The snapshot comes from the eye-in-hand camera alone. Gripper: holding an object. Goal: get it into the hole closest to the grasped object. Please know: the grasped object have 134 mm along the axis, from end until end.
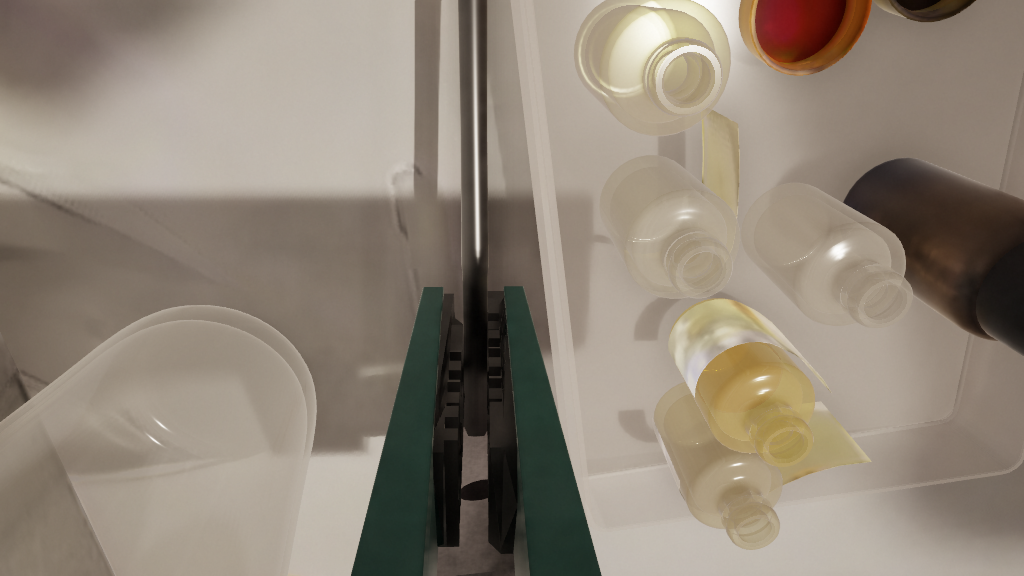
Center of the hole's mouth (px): [481, 489]
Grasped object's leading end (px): [476, 435]
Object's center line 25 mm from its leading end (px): [475, 332]
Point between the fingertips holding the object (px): [473, 339]
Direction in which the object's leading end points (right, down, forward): [-0.01, 0.96, 0.29]
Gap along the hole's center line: 9 mm
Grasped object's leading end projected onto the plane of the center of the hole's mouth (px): [482, 466]
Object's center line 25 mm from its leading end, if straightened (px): [459, 341]
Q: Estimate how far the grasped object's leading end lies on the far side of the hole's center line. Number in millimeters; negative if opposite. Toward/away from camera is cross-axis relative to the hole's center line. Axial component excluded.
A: 8
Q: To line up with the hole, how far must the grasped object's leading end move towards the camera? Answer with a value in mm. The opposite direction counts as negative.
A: 8
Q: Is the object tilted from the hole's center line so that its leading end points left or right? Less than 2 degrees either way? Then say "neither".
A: Left
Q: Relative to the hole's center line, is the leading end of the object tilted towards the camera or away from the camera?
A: Towards
